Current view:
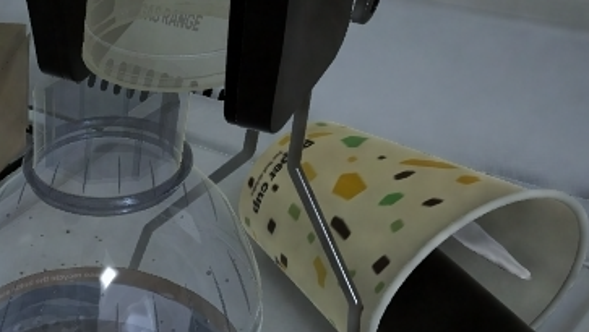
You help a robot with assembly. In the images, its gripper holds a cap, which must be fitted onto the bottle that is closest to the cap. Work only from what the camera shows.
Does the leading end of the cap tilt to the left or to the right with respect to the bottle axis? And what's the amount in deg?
0 degrees

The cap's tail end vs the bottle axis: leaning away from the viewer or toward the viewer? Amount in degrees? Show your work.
If it were straight, the cap would be seen about 67° from end-on
It's seen about 67° from end-on
Its tail end leans 67 - 67 = 0°
Answer: 0 degrees
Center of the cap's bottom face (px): [175, 49]
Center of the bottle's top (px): [110, 94]
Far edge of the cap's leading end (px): [176, 10]
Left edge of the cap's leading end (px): [82, 51]
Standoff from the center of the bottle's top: 6.9 mm
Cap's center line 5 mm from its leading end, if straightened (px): [179, 13]
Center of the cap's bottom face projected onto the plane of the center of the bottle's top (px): [169, 94]
